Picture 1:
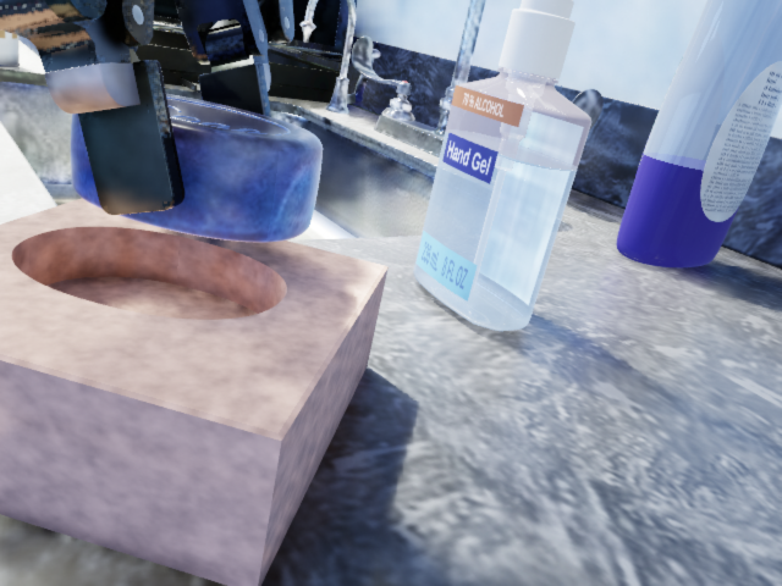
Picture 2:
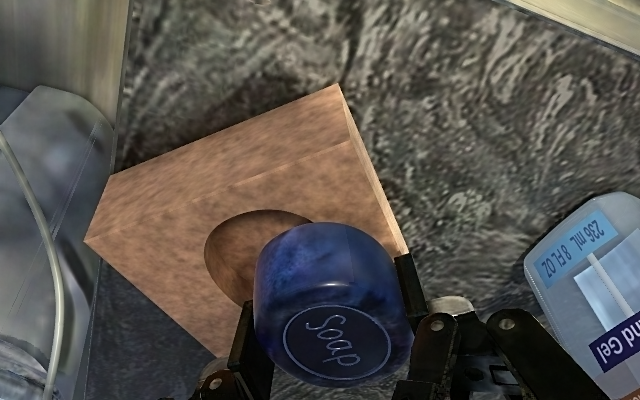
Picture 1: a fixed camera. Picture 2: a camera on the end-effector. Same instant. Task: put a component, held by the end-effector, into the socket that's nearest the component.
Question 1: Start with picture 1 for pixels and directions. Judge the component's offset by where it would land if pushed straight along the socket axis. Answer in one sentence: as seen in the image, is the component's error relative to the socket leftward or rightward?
Its error is rightward.
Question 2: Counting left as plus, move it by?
9.8 mm
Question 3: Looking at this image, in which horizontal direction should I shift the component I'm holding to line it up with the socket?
To the left.
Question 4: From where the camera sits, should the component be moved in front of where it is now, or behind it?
in front
